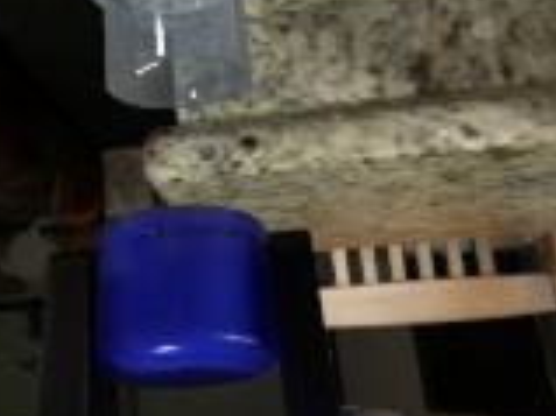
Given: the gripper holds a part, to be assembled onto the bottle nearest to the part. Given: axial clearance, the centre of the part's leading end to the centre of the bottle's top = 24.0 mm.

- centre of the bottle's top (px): (179, 83)
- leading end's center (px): (181, 238)
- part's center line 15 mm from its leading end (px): (186, 327)
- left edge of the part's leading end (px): (95, 243)
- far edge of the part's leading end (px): (183, 266)
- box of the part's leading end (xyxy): [94, 203, 267, 267]
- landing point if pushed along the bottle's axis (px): (172, 111)
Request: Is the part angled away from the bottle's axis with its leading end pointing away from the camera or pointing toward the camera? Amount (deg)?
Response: 12.3 deg away
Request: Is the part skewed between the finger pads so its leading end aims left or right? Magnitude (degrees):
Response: 0.0 deg
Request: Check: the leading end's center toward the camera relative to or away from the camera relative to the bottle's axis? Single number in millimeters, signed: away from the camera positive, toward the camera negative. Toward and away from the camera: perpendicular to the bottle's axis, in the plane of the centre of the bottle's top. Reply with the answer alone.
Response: +14.1
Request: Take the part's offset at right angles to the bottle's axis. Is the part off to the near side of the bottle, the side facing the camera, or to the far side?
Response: far
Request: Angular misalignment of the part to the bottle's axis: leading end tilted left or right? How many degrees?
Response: 0.5 deg right
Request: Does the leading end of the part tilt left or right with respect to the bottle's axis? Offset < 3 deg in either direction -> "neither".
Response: neither
